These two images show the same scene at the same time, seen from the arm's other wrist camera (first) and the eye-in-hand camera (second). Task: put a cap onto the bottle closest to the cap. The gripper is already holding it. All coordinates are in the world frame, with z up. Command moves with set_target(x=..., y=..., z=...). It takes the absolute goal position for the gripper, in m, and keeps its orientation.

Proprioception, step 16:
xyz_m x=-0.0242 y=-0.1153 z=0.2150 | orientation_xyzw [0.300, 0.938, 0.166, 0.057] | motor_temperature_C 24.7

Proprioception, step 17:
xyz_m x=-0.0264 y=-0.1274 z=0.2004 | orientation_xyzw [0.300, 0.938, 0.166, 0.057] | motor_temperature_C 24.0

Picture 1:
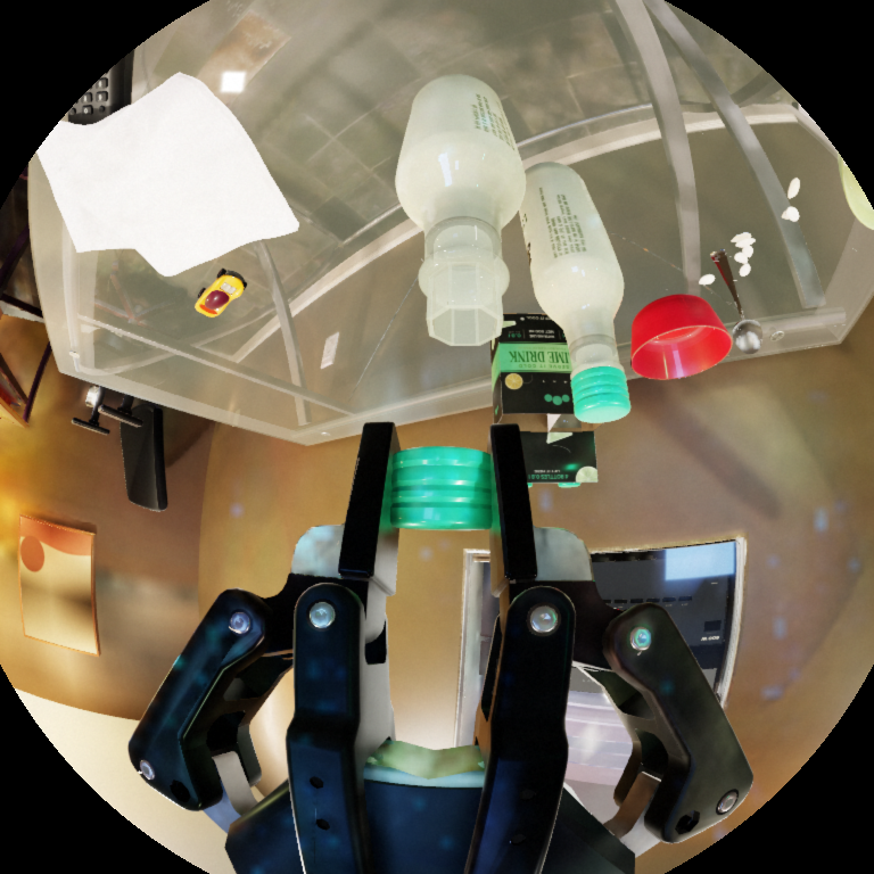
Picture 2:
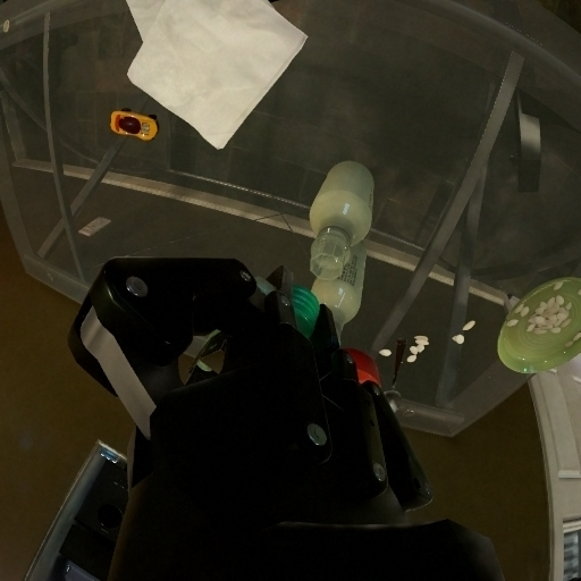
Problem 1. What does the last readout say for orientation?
[0.300, 0.938, 0.166, 0.057]
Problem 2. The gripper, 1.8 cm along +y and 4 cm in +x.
set_target(x=0.0136, y=-0.1094, z=0.2004)
